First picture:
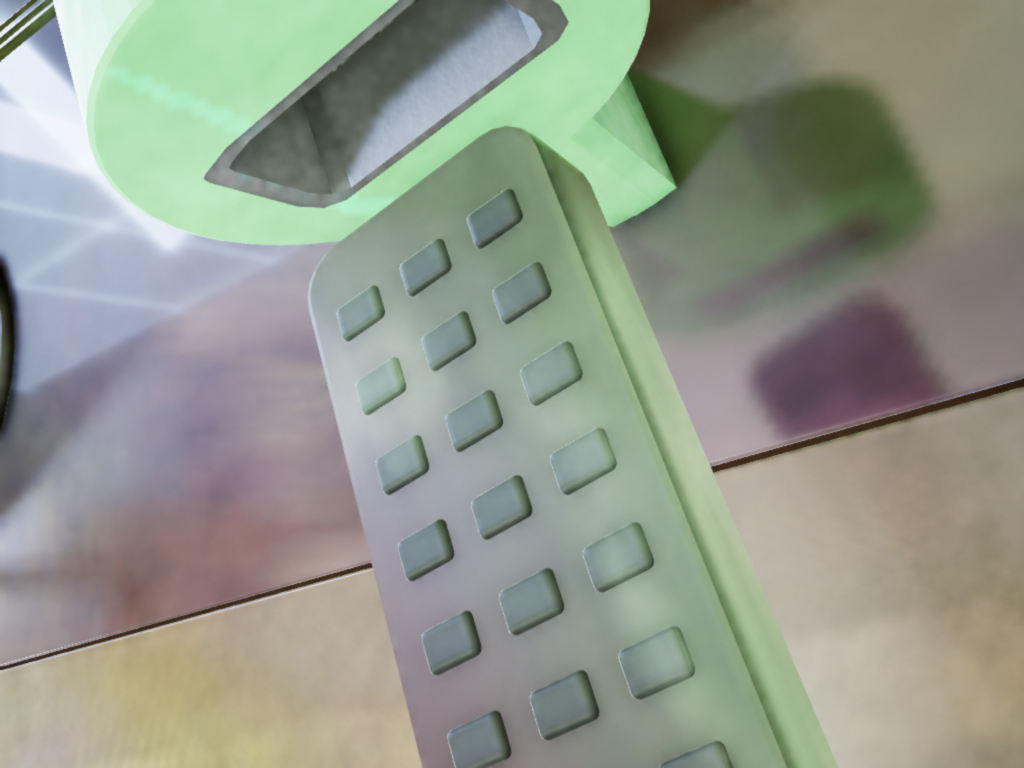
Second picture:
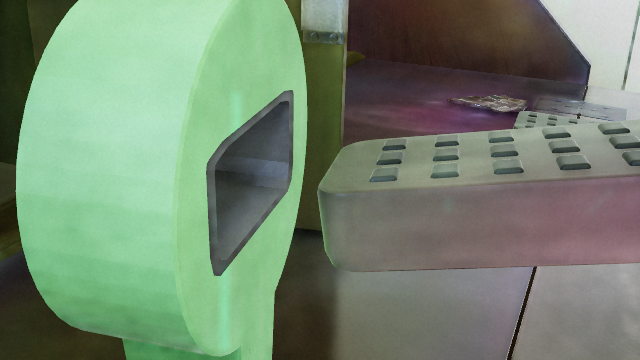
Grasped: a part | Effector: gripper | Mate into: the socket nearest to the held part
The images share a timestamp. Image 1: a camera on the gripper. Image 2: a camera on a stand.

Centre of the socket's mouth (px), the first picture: (385, 100)
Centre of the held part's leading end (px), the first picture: (439, 213)
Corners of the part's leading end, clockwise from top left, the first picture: (310, 259), (501, 114), (568, 166), (386, 295)
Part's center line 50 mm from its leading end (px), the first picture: (532, 492)
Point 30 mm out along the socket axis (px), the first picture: (442, 263)
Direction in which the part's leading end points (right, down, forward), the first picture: [-0.29, -0.84, 0.46]
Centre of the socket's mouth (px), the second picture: (257, 172)
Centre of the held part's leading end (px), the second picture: (333, 200)
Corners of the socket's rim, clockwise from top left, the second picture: (214, 158), (289, 94), (288, 183), (218, 269)
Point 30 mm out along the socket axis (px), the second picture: (375, 187)
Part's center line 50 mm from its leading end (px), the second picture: (547, 188)
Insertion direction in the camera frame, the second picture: [-0.96, -0.12, 0.23]
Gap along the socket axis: 19.9 mm
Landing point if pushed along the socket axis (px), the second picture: (257, 190)
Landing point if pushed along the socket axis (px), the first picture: (402, 109)

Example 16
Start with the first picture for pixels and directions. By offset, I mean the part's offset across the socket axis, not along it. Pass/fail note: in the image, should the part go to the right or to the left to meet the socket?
To the left

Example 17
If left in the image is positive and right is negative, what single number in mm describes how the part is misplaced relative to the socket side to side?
-2.1 mm

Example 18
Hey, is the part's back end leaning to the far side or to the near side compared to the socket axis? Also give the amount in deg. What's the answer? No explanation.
Near side, 11°

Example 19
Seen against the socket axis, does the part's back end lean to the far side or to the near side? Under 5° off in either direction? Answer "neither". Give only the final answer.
Near side

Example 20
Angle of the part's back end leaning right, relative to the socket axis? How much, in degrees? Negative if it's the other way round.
-1

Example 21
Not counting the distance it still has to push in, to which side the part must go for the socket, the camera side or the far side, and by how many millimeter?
To the camera side, 4.1 mm.

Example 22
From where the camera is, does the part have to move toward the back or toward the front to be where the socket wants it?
front

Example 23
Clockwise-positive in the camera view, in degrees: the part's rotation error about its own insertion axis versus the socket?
4°

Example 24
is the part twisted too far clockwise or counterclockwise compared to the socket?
clockwise

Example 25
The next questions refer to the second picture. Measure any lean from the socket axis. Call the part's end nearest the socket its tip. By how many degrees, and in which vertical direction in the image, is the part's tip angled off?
11° down

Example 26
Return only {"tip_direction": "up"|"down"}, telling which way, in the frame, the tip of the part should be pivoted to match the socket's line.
{"tip_direction": "up"}
